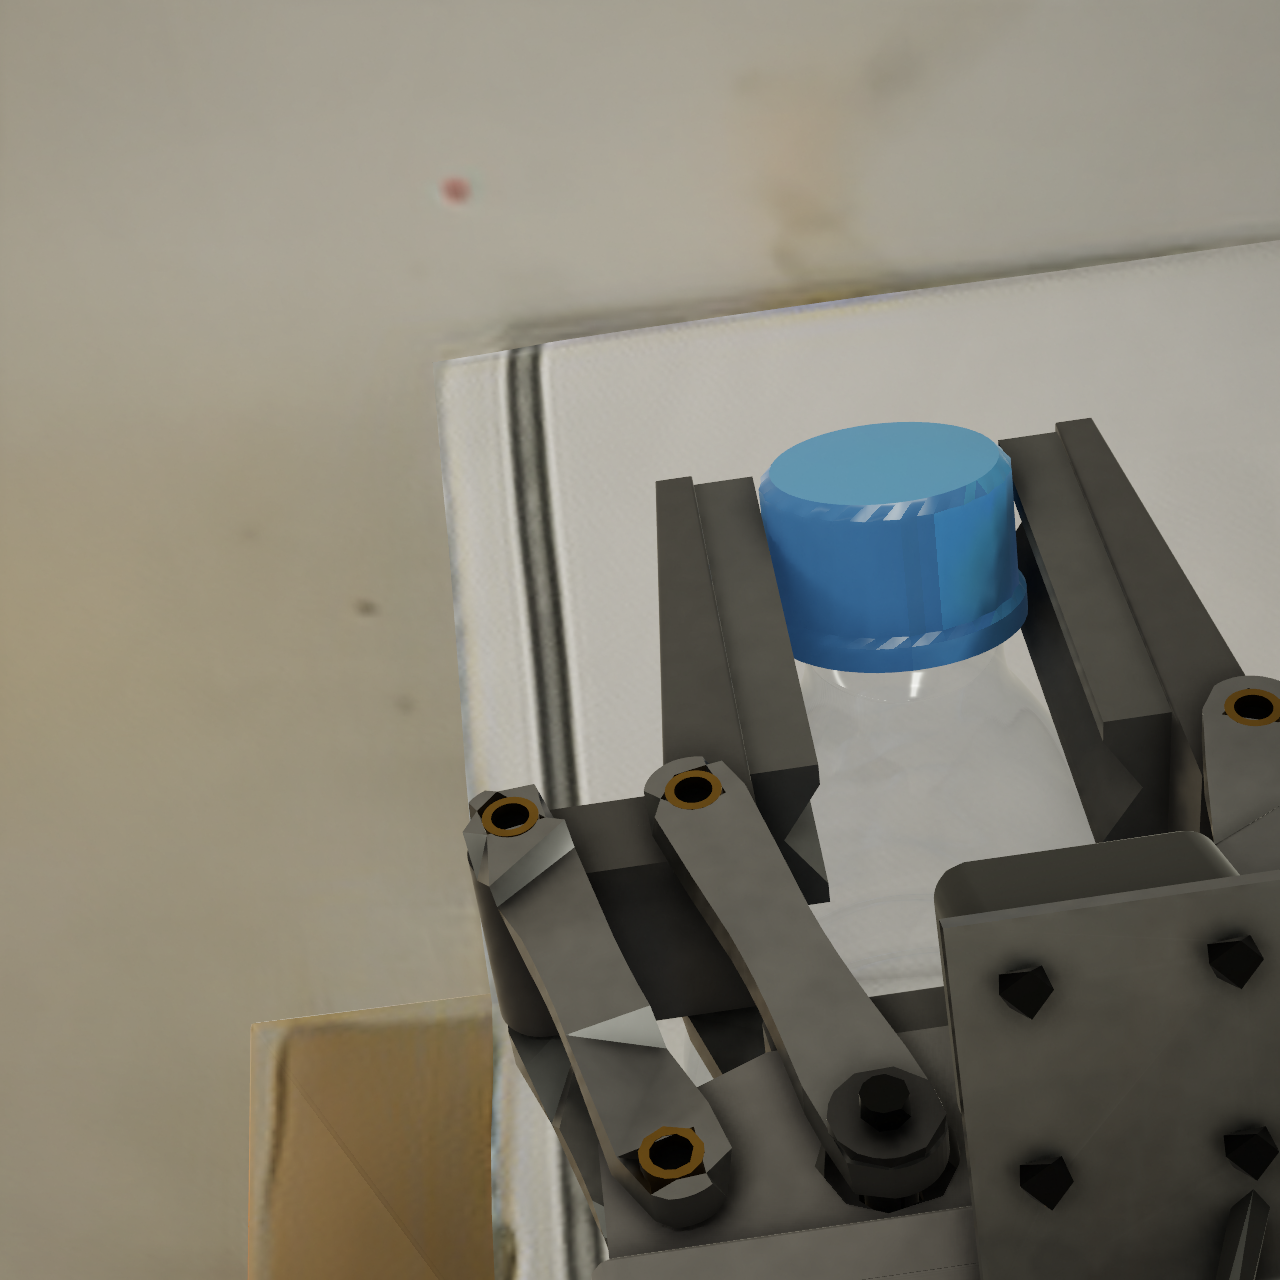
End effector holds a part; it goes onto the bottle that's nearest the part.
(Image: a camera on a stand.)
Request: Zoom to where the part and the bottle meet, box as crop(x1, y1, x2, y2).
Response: crop(640, 390, 1120, 870)
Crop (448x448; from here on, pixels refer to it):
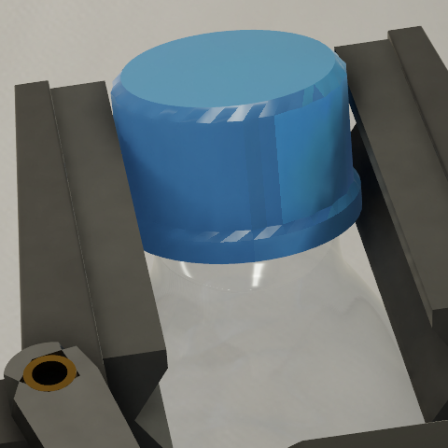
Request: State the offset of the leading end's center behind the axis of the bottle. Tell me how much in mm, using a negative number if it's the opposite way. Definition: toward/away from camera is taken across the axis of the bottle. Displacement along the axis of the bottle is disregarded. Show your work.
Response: Leading end at [239, 211], bottle at [243, 218]
Gap along the axis ≈ 6.7 mm
Pushed straight on, it lands at [242, 245]
Its miss has a component of 26.2 px toward the viewer
Scale that way ≈ 5.29 px/mm
Offset = 26.2 / 5.29 = 5.0 mm
Answer: -5.0
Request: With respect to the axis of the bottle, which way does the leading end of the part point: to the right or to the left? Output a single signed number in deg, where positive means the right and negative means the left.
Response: 0
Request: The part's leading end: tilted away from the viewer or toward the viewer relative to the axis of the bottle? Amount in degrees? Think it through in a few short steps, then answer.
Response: Leading end at [239, 211]
20 mm back along its center line: [227, 73]
If it were straight, that would be at [231, 104]
The difference has a component of 39.4 px away from the viewer
At about 5.28 px/mm, that's 39.4 / 5.28 = 7.5 mm
Its back end leans asin(7.5 / 20) = 22° that way, so its leading end points toward the viewer
Answer: toward, 22°
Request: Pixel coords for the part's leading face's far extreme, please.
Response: [236, 164]
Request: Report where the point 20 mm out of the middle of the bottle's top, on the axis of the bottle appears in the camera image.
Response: [235, 114]
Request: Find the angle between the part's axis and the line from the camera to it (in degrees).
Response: 66°
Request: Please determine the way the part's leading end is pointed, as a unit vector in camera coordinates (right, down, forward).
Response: [0.12, 0.90, 0.41]
